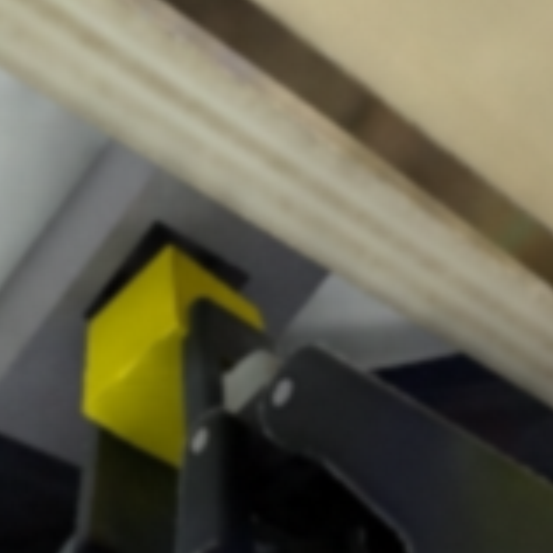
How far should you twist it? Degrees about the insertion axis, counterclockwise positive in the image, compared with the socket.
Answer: +4
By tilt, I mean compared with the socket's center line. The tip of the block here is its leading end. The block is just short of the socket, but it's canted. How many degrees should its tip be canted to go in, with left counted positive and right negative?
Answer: +10°
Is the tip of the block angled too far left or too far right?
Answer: Too far right
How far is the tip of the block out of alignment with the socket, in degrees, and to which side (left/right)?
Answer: 10 degrees, right
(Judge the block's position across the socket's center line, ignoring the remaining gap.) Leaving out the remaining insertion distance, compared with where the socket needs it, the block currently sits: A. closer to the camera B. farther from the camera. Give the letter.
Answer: B
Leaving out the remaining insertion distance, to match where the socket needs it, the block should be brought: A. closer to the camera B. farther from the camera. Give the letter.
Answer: A
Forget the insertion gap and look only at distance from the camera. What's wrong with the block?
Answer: Too far from the camera.
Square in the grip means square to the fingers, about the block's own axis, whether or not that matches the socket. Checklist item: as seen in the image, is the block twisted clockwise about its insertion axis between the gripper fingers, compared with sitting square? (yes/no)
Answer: Yes
